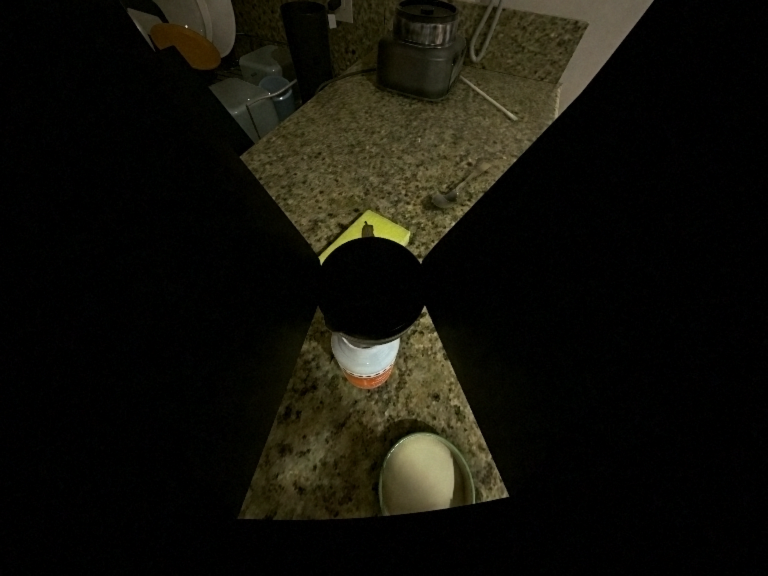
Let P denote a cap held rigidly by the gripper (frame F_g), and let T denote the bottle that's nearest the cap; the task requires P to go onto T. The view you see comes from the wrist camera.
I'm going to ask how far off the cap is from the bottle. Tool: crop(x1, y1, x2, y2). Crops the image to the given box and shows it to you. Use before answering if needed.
crop(260, 220, 500, 460)
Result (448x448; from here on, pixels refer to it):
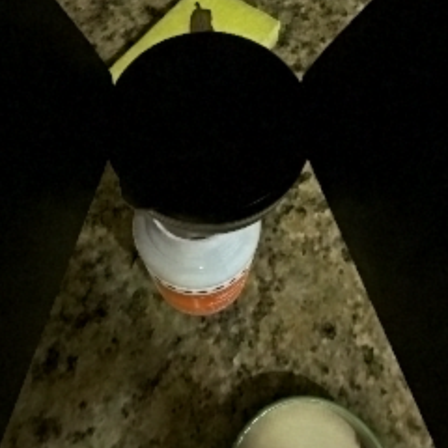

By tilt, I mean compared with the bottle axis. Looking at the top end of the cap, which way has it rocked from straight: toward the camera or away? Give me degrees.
Toward the camera, 6°

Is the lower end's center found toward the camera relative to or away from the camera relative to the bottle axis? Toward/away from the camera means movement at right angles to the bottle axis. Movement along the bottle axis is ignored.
toward

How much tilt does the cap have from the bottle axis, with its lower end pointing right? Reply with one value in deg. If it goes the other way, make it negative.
0

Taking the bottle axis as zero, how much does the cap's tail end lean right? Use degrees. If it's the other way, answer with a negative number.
0

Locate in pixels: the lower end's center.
[209, 142]

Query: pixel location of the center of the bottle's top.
[195, 198]

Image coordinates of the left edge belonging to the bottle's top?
[148, 201]

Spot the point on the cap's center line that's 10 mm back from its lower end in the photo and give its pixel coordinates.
[209, 123]

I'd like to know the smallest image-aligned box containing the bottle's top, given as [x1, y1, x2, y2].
[149, 157, 240, 244]

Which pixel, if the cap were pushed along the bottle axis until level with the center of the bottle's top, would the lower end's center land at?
[210, 227]

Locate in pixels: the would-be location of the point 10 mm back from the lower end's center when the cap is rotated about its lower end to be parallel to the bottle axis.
[208, 118]
